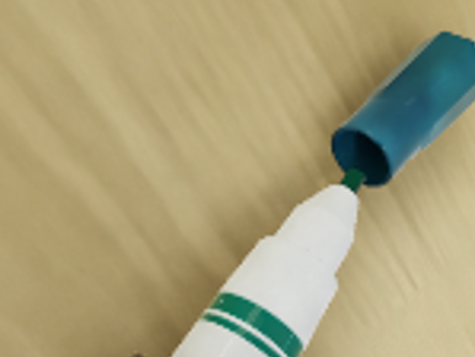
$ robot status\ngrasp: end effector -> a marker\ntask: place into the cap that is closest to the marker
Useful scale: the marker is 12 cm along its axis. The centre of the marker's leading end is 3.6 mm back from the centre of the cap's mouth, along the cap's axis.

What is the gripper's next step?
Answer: Swing the marker's tail end 10° toward the top of the picture, pivoting on its leading end. Shift the marker 0.2 cm further from the camera. Then push it straight in.
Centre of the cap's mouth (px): [360, 158]
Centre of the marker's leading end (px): [360, 171]
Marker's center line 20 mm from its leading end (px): [308, 249]
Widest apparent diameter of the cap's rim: 66 px
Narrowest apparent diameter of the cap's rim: 41 px
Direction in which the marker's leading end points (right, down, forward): [0.55, -0.77, 0.33]
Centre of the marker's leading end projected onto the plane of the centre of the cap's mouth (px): [371, 159]
